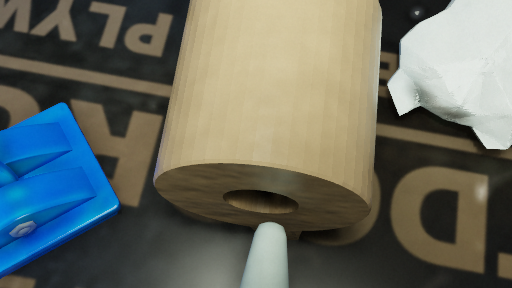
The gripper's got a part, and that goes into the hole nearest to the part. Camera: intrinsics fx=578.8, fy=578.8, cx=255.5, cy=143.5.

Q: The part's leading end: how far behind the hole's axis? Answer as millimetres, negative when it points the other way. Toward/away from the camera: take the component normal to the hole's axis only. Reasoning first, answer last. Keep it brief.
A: Leading end at (271, 223), hole at (260, 202)
Gap along the axis ≈ 3.4 mm
Pushed straight in, it lands at (273, 207)
Its miss has a component of 3.9 px away from the viewer
Scale that way ≈ 1.36 px/mm
Offset = 3.9 / 1.36 = 2.9 mm
Answer: 2.9
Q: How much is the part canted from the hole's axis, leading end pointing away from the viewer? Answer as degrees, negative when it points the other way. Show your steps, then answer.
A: Leading end at (271, 223)
10 mm back along its center line: (266, 272)
If it were straight, that would be at (265, 272)
The difference has a component of 0.1 px toward the viewer
At about 0.87 px/mm, that's 0.1 / 0.87 = 0.1 mm
Its tail end leans asin(0.1 / 10) = 1° that way, so its leading end points away from the viewer
Answer: 1
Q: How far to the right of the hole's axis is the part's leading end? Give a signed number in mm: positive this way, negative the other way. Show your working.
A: Leading end at (271, 223), hole at (260, 202)
Gap along the axis ≈ 3.4 mm
Pushed straight in, it lands at (273, 207)
Its miss has a component of 13.5 px to the right
Scale that way ≈ 4.86 px/mm
Offset = 13.5 / 4.86 = 2.8 mm
Answer: 2.8
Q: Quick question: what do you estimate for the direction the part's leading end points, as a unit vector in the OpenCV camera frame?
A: [0.12, -0.92, 0.38]
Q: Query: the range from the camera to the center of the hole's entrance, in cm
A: 11.9 cm
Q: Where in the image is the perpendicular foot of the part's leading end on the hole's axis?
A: (258, 218)
